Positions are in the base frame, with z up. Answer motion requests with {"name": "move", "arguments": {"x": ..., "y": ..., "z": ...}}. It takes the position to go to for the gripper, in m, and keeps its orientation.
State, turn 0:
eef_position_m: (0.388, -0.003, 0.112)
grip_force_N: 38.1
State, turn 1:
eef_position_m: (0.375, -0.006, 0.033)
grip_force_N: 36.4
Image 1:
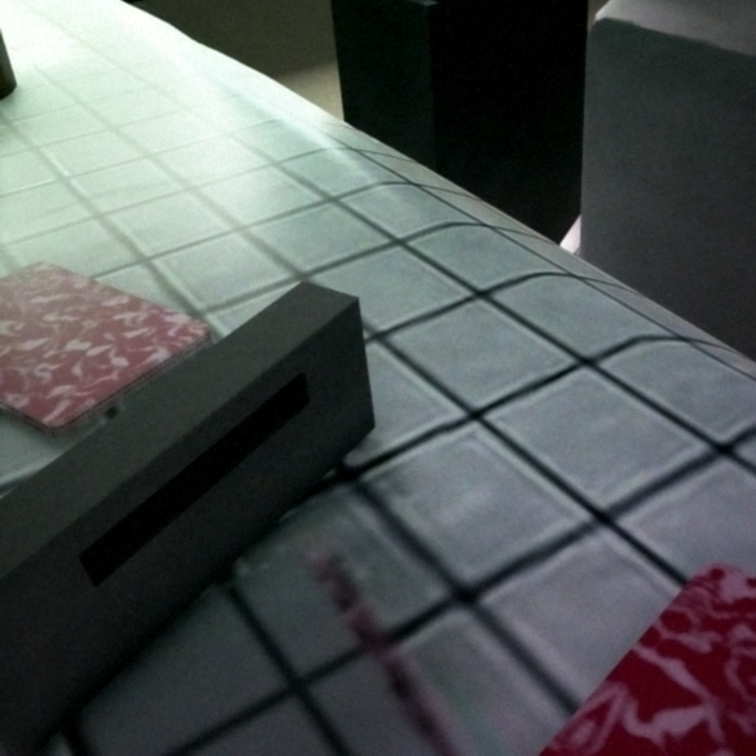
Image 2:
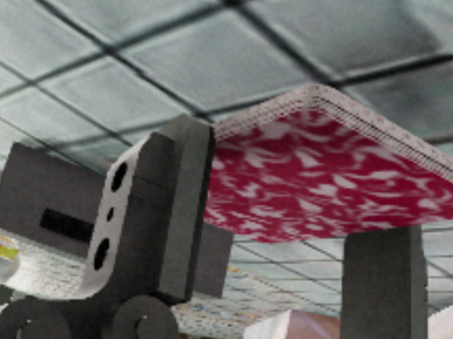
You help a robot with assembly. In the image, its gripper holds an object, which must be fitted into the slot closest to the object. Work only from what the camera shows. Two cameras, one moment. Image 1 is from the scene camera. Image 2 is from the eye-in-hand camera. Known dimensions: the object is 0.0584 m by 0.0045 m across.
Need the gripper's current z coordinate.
0.033 m
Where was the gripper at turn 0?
(0.388, -0.003, 0.112)
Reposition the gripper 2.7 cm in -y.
{"name": "move", "arguments": {"x": 0.375, "y": -0.033, "z": 0.033}}
